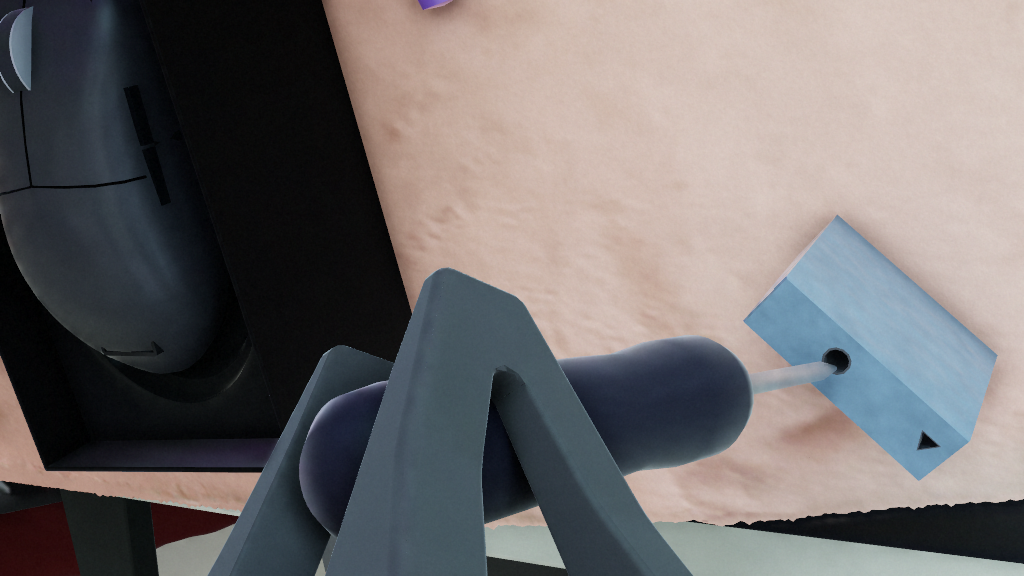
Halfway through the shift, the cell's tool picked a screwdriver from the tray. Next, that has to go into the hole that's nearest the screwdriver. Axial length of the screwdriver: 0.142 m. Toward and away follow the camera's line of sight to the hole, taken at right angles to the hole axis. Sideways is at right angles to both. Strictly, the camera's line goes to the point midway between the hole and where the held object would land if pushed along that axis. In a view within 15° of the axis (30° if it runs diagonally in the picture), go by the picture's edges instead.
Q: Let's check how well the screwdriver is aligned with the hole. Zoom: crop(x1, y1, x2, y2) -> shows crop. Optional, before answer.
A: crop(770, 300, 910, 440)
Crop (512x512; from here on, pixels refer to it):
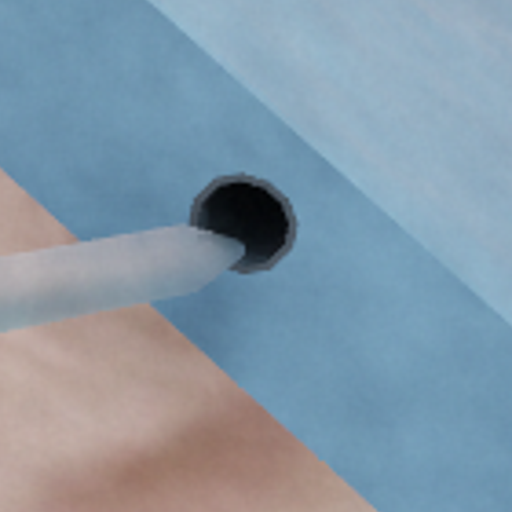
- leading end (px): [235, 248]
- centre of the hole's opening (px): [242, 223]
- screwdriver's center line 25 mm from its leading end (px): [45, 290]
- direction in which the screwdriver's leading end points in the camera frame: [0.63, -0.03, 0.78]
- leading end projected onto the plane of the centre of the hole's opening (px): [249, 226]
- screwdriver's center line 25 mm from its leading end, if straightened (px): [121, 437]
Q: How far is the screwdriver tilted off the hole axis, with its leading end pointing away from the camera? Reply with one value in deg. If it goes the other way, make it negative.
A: +10.9
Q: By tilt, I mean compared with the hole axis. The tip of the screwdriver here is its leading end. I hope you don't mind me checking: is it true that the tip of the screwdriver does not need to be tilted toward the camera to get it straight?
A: No
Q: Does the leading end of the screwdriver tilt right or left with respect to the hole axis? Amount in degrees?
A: right, 16.9 deg
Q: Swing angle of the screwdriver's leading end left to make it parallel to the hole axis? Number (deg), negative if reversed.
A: +16.9
